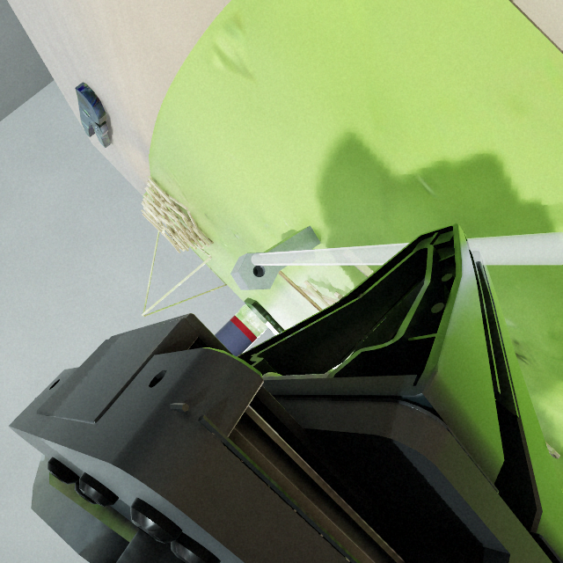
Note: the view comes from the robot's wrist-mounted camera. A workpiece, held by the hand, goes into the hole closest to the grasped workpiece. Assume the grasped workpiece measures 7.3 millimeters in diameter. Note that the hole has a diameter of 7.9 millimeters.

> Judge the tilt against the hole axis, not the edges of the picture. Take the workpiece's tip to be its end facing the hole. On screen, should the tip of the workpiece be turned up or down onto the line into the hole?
down
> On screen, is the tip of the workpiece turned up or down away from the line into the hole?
up
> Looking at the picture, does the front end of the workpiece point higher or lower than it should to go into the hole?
higher
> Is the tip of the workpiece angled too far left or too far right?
Too far left
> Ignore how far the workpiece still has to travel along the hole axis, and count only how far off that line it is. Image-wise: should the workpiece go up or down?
Down
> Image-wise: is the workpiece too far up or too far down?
Too far up
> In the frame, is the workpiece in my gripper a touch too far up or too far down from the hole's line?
up
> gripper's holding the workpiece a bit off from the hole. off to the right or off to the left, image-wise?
to the left
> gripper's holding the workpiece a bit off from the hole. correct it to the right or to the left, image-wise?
to the right
